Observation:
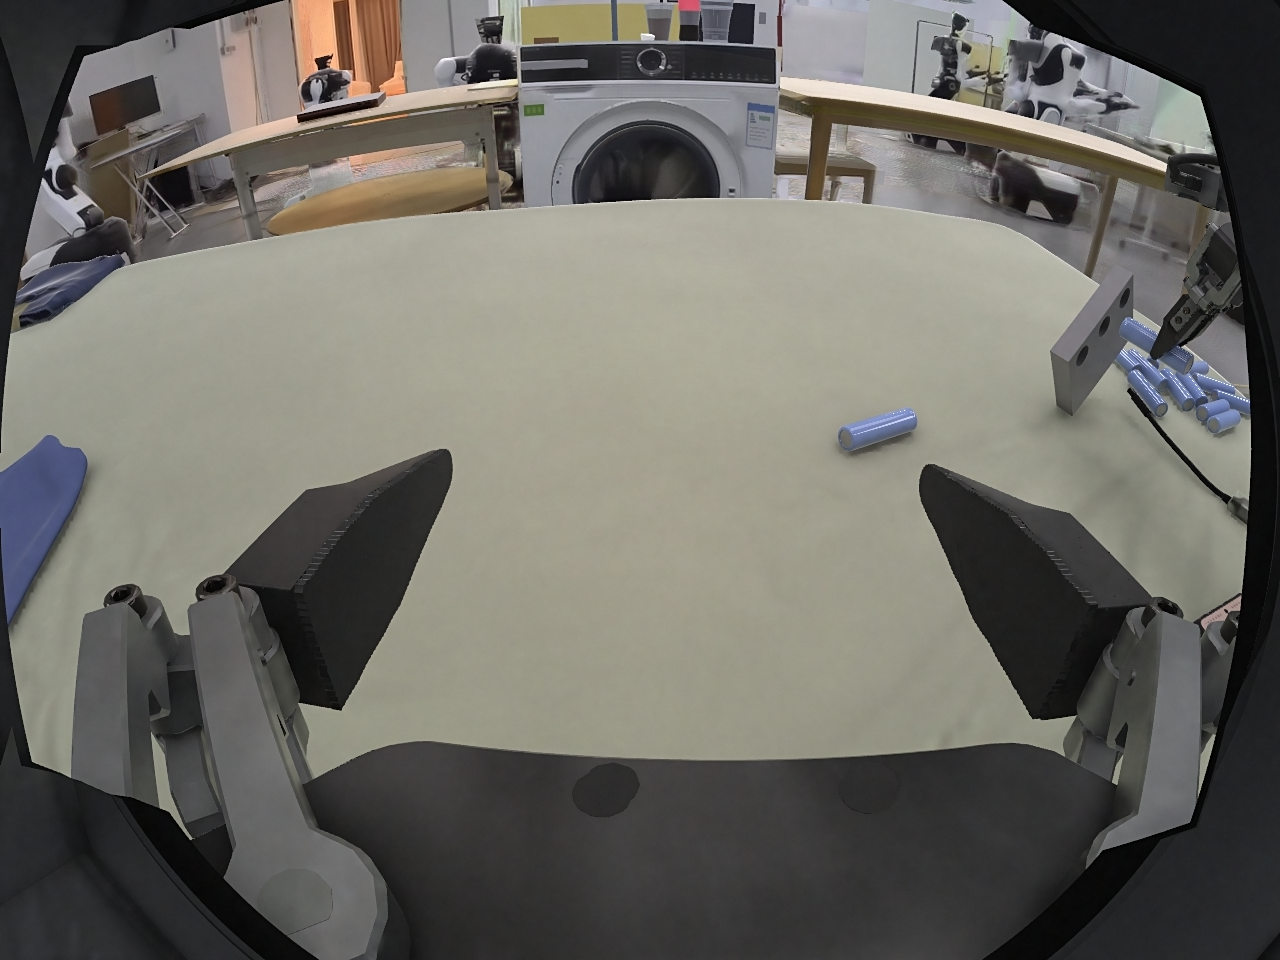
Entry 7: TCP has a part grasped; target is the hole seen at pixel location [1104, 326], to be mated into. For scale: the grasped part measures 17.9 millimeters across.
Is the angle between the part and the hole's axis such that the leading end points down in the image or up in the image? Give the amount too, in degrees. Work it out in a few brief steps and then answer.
Leading end at (1124, 326)
50 mm back along its center line: (1173, 356)
If it were straight, that would be at (1175, 357)
The difference has a component of 0.2 px up in the image
At about 1.28 px/mm, that's 0.2 / 1.28 = 0.2 mm
Its back end leans asin(0.2 / 50) = 0° that way
Answer: 0°
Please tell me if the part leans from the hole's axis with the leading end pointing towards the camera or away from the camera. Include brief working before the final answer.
If it were straight, the part would be seen about 73° from end-on
It's seen about 65° from end-on
Its back end leans 73 - 65 = 8° towards the camera, so its leading end points away from the camera
Answer: Away
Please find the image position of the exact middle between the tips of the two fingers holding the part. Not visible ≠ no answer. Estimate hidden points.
(1156, 356)
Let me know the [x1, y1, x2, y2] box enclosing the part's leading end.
[1118, 316, 1130, 336]
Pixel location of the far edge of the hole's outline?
(1107, 328)
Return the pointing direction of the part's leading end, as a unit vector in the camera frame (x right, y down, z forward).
[-0.34, -0.56, 0.75]
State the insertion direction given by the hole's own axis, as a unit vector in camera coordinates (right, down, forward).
[-0.45, -0.56, 0.69]
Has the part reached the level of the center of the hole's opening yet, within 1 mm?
No
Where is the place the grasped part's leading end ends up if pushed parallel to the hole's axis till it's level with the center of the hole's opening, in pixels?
(1103, 314)
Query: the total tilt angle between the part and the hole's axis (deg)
7°
